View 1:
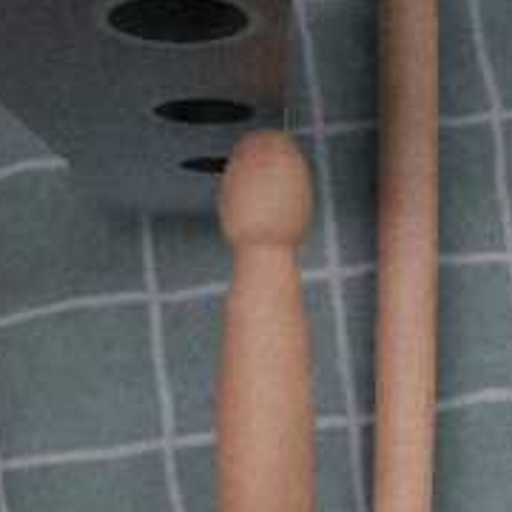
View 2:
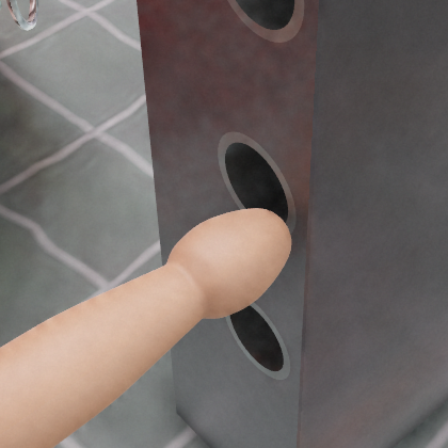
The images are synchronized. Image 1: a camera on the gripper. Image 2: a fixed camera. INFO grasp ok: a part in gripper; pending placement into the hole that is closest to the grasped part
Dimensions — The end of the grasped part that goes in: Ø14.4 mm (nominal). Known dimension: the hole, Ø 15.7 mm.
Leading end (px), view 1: [266, 130]
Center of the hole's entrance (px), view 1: [204, 112]
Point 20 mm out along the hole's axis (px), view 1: [200, 238]
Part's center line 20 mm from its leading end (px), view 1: [265, 258]
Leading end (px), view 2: [281, 226]
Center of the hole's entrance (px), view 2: [255, 185]
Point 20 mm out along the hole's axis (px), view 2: [153, 247]
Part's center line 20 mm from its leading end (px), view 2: [178, 295]
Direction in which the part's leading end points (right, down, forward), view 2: [0.67, -0.46, 0.58]
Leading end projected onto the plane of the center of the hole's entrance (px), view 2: [295, 217]
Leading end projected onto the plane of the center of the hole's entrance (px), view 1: [266, 112]

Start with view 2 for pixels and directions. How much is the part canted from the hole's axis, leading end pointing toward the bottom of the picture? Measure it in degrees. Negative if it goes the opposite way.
-1.2

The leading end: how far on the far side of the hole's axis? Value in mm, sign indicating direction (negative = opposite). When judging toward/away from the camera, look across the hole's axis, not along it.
-5.7

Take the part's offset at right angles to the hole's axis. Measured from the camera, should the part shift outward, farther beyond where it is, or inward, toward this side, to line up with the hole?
Outward

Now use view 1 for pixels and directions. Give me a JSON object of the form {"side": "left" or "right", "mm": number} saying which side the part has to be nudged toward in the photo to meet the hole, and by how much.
{"side": "left", "mm": 9.5}

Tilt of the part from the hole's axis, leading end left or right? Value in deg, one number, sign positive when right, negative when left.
-1.1
